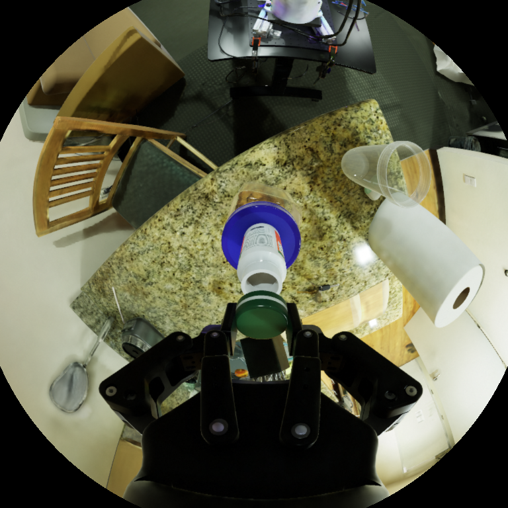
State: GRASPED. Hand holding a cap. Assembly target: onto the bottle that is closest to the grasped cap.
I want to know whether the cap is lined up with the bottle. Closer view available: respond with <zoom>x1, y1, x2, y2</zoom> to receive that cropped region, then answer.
<zoom>190, 230, 310, 350</zoom>
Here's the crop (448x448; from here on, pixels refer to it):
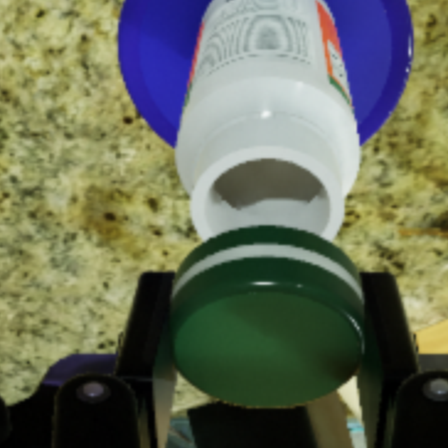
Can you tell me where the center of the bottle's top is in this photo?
(267, 211)
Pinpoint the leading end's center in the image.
(267, 296)
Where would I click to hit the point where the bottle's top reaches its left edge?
(190, 210)
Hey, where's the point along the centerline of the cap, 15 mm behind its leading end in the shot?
(266, 354)
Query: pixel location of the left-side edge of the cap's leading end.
(173, 294)
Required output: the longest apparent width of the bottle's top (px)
155 px
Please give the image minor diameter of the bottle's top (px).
120 px
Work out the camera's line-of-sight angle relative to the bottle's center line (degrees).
38 degrees
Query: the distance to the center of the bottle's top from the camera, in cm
17.4 cm
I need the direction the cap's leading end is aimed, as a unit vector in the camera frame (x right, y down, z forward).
[0.05, -0.50, 0.87]
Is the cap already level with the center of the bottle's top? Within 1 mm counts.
no
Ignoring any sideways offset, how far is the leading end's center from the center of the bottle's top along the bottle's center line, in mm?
34.6 mm
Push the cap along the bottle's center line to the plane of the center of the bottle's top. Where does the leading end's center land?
(268, 194)
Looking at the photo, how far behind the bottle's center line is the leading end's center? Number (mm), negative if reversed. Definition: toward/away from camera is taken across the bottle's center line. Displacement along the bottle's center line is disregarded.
-5.2
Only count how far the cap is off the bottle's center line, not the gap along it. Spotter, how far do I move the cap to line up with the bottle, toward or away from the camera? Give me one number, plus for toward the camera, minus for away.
-5.2 mm
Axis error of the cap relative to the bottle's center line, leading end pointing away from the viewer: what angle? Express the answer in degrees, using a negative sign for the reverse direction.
-2
